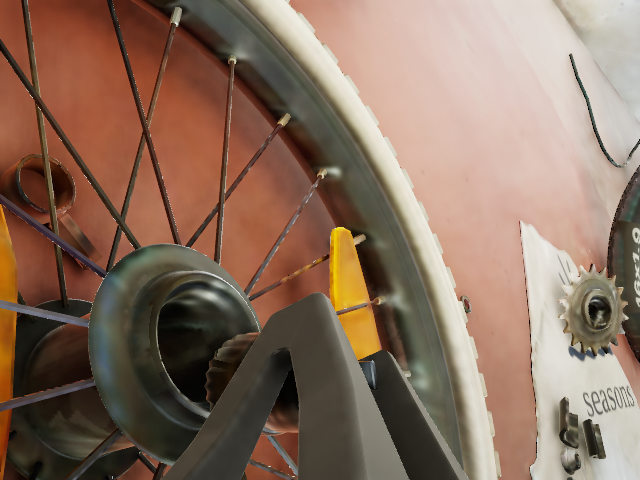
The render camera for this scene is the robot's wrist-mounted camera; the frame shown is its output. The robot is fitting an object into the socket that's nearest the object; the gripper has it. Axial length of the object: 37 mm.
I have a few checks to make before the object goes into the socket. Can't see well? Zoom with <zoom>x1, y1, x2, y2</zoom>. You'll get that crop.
<zoom>90, 190, 380, 480</zoom>
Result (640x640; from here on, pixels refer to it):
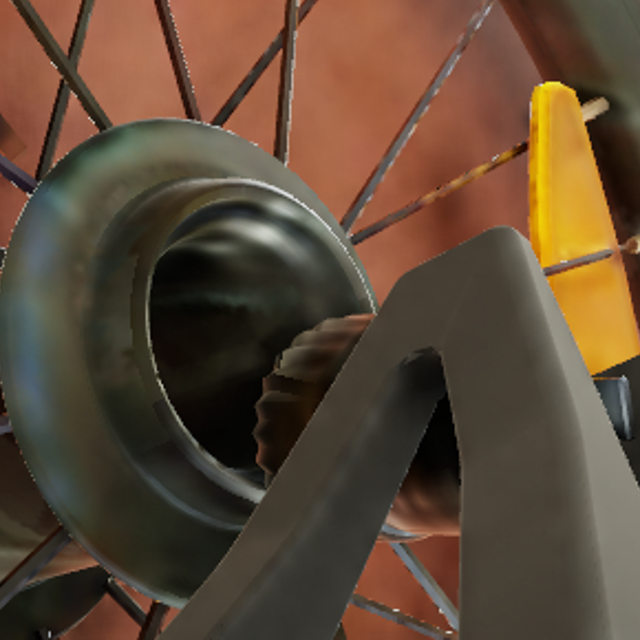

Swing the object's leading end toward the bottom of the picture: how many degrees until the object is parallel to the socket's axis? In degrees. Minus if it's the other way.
9

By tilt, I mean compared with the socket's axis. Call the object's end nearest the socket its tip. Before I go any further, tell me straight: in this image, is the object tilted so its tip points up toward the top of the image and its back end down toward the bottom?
Yes

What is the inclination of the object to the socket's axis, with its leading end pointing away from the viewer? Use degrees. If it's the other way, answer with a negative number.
9

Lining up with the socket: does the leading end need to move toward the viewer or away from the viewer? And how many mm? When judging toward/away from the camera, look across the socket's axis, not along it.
Away, 3 mm

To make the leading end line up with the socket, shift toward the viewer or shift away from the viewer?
Away
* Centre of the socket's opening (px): [271, 334]
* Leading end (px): [332, 427]
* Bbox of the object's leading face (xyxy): [246, 322, 411, 535]
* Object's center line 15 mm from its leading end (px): [424, 425]
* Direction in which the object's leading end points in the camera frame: [-0.71, 0.16, 0.69]
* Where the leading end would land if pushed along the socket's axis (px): [283, 443]
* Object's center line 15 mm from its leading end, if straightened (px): [433, 397]
